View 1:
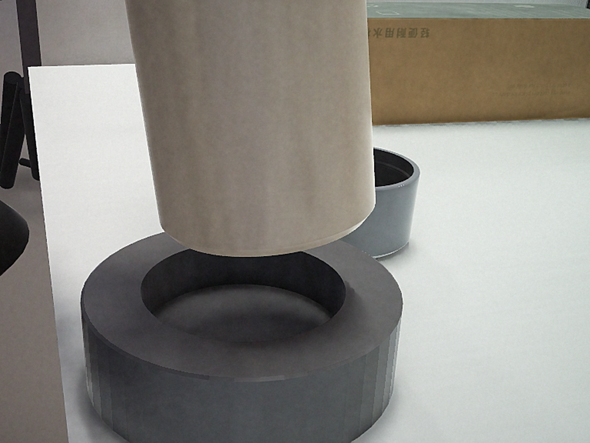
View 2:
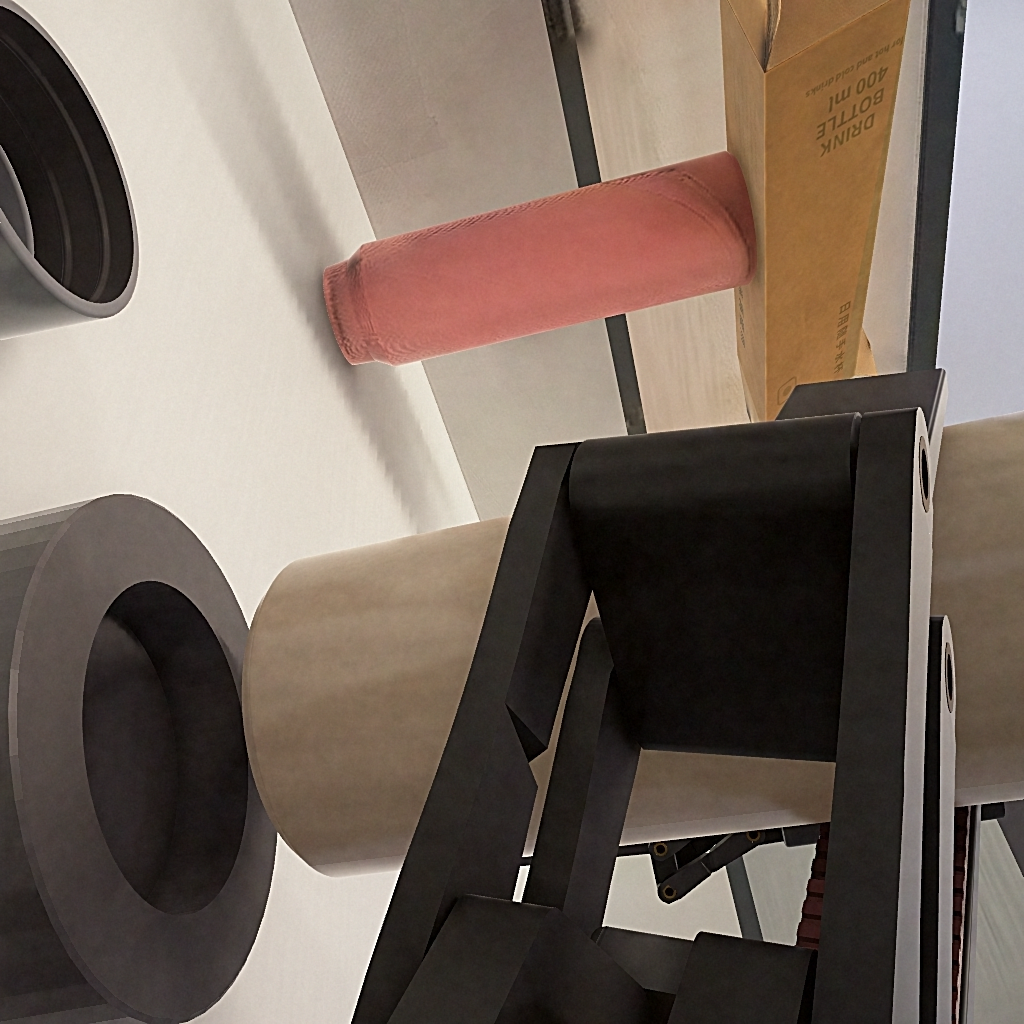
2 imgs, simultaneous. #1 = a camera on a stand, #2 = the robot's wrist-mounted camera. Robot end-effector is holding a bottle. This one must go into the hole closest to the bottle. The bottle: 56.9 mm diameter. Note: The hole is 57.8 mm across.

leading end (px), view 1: (268, 216)
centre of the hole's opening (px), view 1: (244, 285)
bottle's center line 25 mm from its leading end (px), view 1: (259, 125)
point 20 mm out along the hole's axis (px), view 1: (245, 221)
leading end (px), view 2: (318, 713)
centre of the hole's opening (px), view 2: (177, 741)
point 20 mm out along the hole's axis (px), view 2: (284, 719)
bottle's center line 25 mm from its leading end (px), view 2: (446, 693)
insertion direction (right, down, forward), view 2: [-0.97, 0.21, 0.11]
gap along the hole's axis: 23.5 mm
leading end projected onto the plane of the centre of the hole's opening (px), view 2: (198, 737)
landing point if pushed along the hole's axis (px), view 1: (266, 294)
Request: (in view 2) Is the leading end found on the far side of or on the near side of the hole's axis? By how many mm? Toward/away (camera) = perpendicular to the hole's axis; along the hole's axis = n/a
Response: 7.8 mm to the far side
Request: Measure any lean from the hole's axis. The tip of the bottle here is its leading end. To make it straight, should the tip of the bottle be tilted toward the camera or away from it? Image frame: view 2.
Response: The tip should be tilted 7° toward the camera.
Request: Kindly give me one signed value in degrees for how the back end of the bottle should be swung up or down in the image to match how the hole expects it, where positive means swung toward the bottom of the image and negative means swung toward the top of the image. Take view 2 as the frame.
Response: -2°
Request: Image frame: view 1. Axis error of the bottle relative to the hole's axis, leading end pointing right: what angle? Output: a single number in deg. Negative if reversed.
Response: 7
